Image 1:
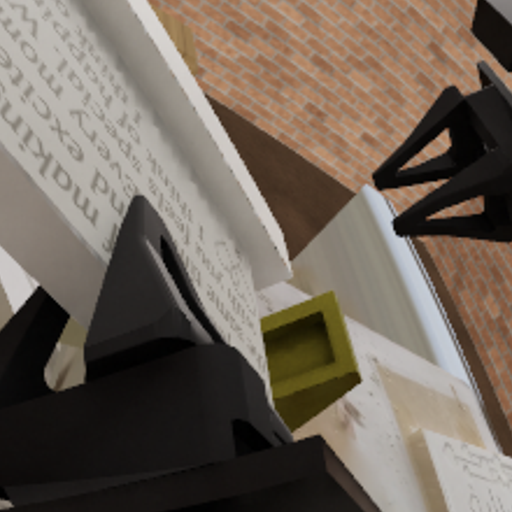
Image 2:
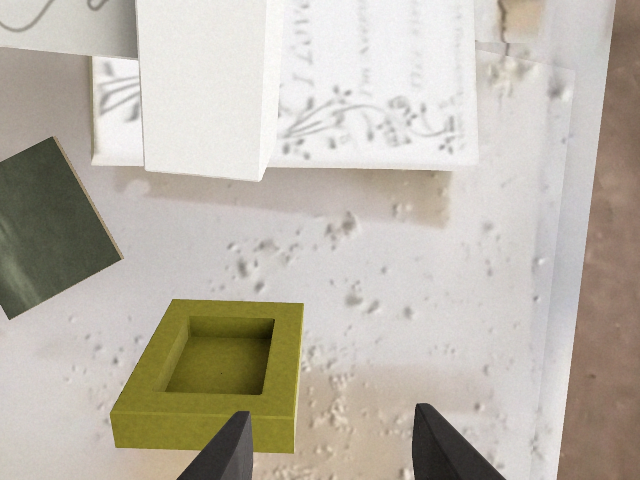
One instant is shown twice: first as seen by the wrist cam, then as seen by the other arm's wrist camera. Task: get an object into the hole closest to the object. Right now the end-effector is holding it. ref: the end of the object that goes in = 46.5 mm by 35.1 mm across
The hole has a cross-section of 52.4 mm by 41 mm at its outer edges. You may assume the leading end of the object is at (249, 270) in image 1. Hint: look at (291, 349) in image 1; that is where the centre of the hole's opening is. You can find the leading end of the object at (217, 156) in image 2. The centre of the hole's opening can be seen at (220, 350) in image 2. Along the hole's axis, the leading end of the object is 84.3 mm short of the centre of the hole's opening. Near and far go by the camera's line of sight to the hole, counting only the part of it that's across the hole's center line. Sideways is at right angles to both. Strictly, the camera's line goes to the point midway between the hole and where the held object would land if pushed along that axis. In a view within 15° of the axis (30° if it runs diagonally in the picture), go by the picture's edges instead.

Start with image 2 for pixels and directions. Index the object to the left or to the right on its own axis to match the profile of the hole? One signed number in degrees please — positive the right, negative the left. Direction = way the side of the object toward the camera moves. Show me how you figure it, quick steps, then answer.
Across its leading end, its midline runs from (165, 151) to (269, 161)
Matched to the hole, that would run from (165, 151) to (269, 161)
So it's rolled about 0°
=> 0
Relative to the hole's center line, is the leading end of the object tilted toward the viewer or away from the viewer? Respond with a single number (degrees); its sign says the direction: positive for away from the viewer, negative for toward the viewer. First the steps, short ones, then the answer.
If it were straight, the object would be seen about 76° from end-on
It's seen about 74° from end-on
Its tail end leans 76 - 74 = 2° toward the viewer, so its leading end points away from the viewer
=> 2
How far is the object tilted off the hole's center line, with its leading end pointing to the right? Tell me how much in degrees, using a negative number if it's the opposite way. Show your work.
Leading end at (217, 156)
30 mm back along its center line: (218, 63)
If it were straight, that would be at (212, 62)
The difference has a component of 6.0 px to the right
At about 3.24 px/mm, that's 6.0 / 3.24 = 1.9 mm
Its tail end leans asin(1.9 / 30) = 4° that way, so its leading end points to the left
=> -4
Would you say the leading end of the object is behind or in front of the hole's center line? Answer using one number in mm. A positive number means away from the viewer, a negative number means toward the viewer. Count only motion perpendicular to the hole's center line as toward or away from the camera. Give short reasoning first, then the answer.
Image 2: leading end at (217, 156), hole at (220, 350)
Image 1: leading end at (249, 270), hole at (291, 349)
Let g be the gap along the axis, d the offset away from image 2's camera, and s the offset to the right in image 2
s ≈ 3.2 mm
In image 2 it looks 64.5 mm out along the axis: 0.81 g + 0.58 d - 0.01 s = 64.5
In image 1 it looks 7.5 mm across the axis (right is positive): -0.99 d + 0.13 s = 7.5
Solving: g = 84.8 mm, d = -7.2 mm
=> -7.2
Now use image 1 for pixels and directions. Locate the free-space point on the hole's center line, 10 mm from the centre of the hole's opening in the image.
(286, 342)
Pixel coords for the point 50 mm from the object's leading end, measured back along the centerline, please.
(210, 209)
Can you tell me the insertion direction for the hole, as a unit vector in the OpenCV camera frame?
[0.50, 0.56, 0.66]
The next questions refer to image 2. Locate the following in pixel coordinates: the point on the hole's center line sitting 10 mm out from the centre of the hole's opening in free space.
(218, 330)
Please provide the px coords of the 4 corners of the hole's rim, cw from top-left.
(186, 315), (275, 318), (261, 395), (150, 391)
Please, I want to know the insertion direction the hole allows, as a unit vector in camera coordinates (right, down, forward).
[-0.03, 0.92, 0.40]
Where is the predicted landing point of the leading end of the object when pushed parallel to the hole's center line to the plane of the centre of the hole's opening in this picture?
(228, 360)
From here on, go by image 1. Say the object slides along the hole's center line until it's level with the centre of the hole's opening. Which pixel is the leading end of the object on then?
(299, 340)
